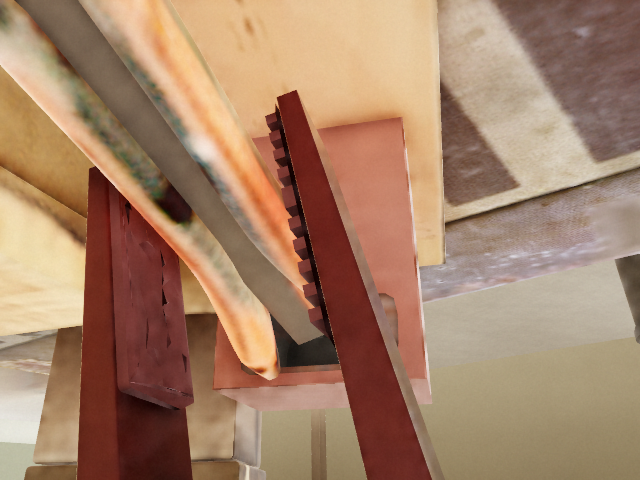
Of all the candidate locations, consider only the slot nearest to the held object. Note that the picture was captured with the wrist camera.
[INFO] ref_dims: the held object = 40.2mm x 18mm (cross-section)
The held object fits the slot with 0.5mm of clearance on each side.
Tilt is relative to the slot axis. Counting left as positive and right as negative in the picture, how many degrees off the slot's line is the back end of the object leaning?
5°

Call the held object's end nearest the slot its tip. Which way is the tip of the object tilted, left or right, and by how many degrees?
Right, 5 degrees

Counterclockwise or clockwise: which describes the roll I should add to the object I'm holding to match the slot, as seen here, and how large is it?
Clockwise, 18°.

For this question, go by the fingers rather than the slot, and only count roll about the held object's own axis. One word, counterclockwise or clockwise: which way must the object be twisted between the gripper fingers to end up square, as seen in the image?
clockwise

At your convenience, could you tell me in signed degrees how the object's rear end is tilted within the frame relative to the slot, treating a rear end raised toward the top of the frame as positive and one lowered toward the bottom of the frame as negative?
+8°

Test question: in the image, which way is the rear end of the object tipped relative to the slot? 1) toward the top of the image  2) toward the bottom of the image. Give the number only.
1
